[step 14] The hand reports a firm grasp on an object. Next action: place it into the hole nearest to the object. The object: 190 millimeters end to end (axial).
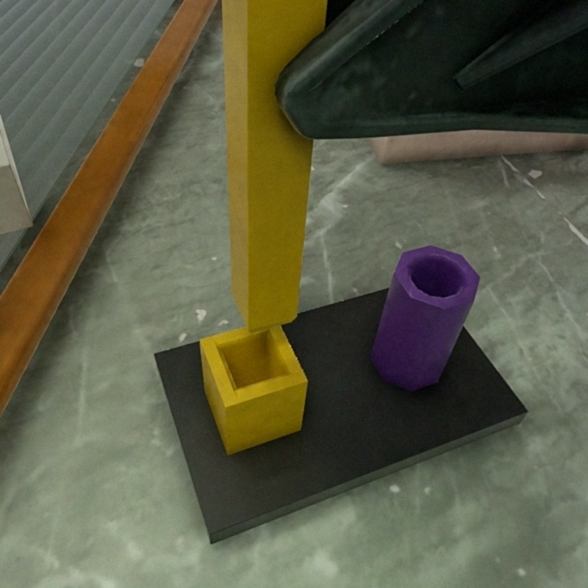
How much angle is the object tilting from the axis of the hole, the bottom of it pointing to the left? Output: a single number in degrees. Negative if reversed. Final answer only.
-0.1
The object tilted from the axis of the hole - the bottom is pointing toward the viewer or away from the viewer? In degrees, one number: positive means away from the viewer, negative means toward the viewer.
-0.4
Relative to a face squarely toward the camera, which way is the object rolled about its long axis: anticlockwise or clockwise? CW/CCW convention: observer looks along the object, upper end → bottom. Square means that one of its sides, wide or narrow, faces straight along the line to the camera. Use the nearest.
Anticlockwise
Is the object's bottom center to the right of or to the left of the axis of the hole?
Right
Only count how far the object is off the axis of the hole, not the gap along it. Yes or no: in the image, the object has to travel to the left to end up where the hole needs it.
Yes
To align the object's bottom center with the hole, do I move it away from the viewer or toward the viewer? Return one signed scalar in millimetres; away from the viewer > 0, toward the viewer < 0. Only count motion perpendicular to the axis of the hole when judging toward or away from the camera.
0
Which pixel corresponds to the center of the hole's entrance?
(252, 359)
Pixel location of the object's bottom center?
(263, 312)
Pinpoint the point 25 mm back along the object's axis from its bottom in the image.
(265, 246)
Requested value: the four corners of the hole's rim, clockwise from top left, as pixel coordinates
(217, 346), (268, 331), (288, 373), (235, 390)
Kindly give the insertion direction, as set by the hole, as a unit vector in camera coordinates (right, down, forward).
[-0.06, 0.66, 0.74]
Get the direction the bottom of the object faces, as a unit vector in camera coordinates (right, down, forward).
[-0.06, 0.67, 0.74]
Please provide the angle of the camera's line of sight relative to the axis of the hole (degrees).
35.1°
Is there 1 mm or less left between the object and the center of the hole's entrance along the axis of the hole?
No
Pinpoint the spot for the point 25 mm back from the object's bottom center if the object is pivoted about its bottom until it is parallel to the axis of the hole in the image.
(265, 246)
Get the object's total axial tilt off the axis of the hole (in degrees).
0.4°
